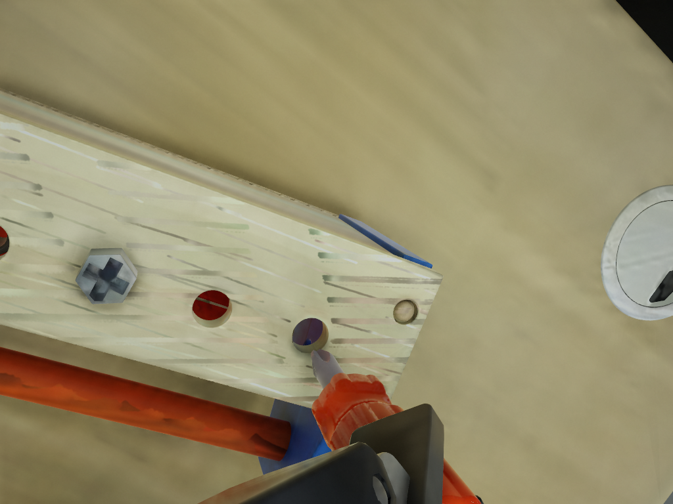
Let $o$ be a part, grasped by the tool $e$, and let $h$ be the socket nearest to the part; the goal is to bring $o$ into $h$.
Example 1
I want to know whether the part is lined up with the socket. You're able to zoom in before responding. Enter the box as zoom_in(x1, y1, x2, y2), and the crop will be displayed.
zoom_in(260, 310, 390, 440)
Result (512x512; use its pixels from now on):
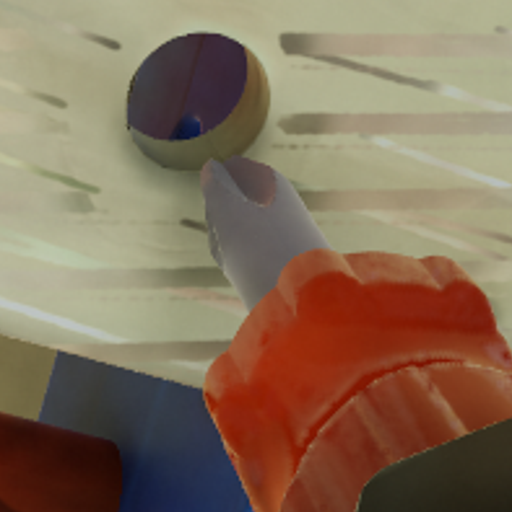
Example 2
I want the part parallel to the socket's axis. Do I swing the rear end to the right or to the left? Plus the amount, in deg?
right, 2°
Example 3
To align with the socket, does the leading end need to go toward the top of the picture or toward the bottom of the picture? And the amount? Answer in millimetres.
up, 7.0 mm
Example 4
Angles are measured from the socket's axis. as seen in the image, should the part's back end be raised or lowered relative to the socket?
it should be lowered.
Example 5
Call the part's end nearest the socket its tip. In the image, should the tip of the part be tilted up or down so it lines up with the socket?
up
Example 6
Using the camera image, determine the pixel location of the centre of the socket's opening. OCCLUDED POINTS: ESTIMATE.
[198, 103]
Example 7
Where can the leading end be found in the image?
[224, 176]
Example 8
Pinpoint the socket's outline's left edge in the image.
[126, 110]
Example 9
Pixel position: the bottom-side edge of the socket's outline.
[199, 171]
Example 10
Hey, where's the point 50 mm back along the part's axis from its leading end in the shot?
[343, 364]
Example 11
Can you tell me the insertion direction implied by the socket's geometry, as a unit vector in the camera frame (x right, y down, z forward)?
[-0.26, -0.23, 0.94]
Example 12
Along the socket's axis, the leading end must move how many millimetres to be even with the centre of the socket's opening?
2.8 mm
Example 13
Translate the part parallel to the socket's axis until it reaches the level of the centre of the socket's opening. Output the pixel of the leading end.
[217, 166]
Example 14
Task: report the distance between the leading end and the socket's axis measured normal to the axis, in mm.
7.2 mm
